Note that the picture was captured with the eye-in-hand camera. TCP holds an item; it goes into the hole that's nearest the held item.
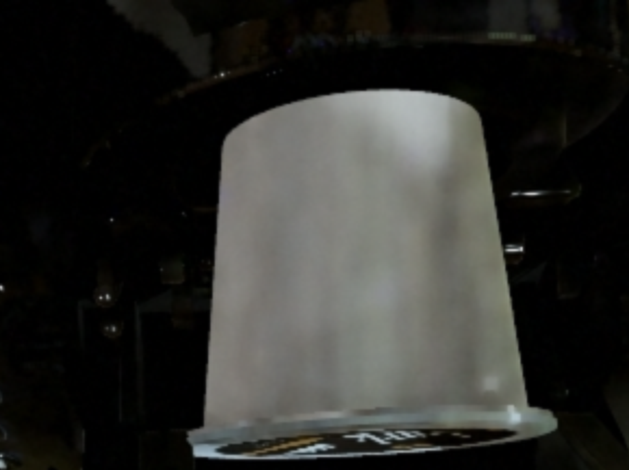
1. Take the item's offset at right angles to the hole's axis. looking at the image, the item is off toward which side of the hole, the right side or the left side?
the left side
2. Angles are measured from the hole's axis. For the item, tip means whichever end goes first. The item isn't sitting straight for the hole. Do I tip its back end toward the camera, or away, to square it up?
Toward
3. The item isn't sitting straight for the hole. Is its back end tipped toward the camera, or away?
Away
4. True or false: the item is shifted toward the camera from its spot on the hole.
True
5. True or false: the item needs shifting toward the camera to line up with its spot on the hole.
False
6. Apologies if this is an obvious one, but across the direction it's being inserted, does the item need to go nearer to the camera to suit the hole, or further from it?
further
